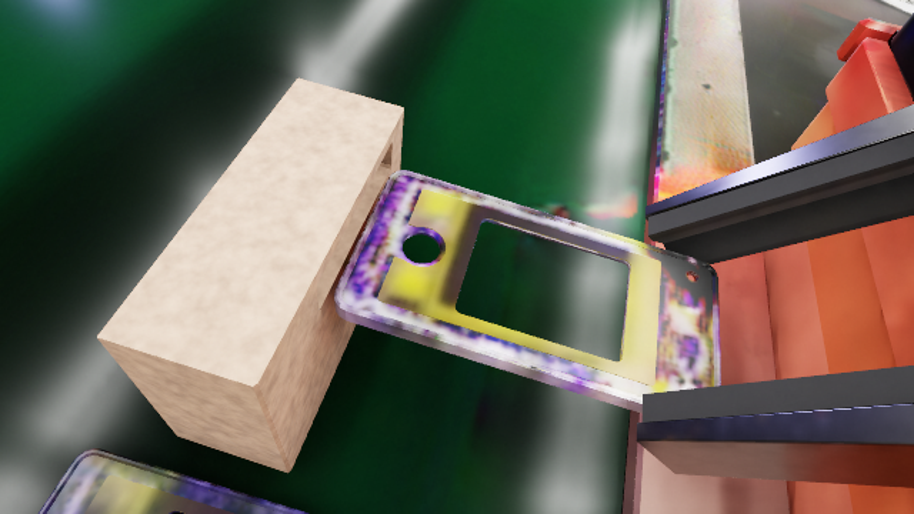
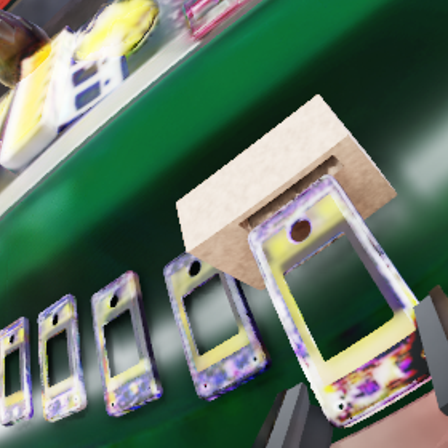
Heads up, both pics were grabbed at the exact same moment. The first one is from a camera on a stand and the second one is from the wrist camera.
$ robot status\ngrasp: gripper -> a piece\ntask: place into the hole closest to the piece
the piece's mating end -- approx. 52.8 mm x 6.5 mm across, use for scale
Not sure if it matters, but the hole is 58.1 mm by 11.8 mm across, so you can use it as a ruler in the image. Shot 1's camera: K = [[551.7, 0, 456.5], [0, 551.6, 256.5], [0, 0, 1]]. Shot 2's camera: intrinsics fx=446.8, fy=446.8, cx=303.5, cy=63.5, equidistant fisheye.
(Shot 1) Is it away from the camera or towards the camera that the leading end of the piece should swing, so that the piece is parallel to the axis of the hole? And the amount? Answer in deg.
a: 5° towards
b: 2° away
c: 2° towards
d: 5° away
b
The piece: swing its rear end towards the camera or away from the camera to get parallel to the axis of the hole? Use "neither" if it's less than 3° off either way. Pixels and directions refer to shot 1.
neither
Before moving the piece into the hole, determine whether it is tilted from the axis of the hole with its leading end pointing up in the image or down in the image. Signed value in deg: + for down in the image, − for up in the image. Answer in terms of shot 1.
-1
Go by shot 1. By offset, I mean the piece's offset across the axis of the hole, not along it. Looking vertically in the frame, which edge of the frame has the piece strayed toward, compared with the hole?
The bottom edge
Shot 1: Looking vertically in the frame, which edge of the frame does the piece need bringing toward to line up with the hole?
The top edge
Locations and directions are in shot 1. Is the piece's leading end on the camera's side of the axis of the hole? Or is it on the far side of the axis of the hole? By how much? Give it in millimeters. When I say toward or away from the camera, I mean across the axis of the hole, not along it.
0.6 mm to the camera's side
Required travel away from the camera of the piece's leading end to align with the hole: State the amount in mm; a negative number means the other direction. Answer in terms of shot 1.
0.6
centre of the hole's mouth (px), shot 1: [358, 218]
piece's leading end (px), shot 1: [364, 234]
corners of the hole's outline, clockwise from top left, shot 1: [392, 140], [391, 167], [319, 310], [316, 286]
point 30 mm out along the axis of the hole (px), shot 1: [458, 248]
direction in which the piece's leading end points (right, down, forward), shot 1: [-0.96, -0.29, 0.03]
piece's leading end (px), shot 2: [289, 206]
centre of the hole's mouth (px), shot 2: [290, 196]
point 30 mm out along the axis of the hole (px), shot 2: [313, 242]
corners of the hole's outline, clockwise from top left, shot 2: [237, 224], [333, 154], [344, 166], [251, 234]
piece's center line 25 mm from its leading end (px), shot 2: [309, 244]
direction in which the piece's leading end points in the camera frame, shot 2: [-0.37, -0.48, 0.80]
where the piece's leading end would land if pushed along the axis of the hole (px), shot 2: [287, 202]
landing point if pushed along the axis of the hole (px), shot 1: [354, 231]
